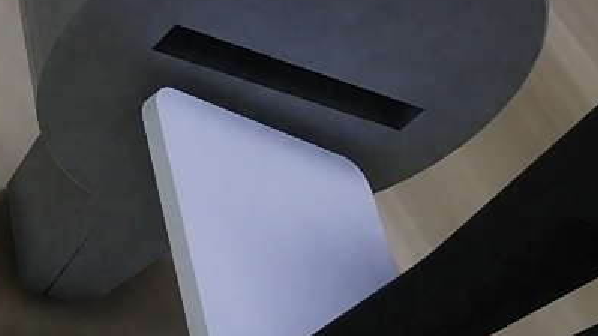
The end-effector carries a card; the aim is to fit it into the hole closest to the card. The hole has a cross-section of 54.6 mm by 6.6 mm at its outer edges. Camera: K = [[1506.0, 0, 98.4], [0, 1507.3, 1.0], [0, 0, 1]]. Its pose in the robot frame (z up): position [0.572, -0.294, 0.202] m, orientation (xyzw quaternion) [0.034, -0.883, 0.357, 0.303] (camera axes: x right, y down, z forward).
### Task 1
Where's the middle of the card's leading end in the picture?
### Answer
(256, 129)
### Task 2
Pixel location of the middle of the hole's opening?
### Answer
(294, 81)
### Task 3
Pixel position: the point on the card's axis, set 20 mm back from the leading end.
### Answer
(284, 234)
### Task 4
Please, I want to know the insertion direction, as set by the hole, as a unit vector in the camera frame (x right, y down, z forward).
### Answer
[-0.16, -0.74, 0.65]
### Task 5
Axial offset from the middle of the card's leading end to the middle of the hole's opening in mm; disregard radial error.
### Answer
4 mm
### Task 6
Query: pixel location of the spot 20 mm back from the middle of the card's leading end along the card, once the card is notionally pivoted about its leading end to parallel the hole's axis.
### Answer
(284, 231)
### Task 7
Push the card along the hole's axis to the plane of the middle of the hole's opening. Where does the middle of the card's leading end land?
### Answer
(251, 112)
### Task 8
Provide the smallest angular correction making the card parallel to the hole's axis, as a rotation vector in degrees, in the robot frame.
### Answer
[2, 0, -1]
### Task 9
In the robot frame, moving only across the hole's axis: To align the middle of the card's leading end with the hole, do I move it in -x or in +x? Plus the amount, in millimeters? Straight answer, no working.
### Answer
2 mm -x
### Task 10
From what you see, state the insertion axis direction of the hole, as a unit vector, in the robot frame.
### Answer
[0.00, -1.00, 0.00]
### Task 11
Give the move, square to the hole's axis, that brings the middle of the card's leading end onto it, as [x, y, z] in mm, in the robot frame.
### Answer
[-1.5, 0.0, 9.7]
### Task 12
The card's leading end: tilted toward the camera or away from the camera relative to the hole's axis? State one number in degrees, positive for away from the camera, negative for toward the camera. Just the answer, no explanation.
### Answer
-2
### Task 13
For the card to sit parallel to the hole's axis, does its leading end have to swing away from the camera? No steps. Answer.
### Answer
Yes
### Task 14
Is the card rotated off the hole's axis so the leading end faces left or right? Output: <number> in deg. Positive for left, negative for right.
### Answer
0
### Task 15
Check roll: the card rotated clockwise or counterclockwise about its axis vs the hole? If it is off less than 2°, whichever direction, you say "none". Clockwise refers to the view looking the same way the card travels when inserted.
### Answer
Clockwise
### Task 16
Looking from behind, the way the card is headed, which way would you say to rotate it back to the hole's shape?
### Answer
Counterclockwise.
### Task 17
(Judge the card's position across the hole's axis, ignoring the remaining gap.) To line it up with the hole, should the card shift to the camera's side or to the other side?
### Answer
the camera's side
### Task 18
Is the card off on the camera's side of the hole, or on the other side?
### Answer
the other side
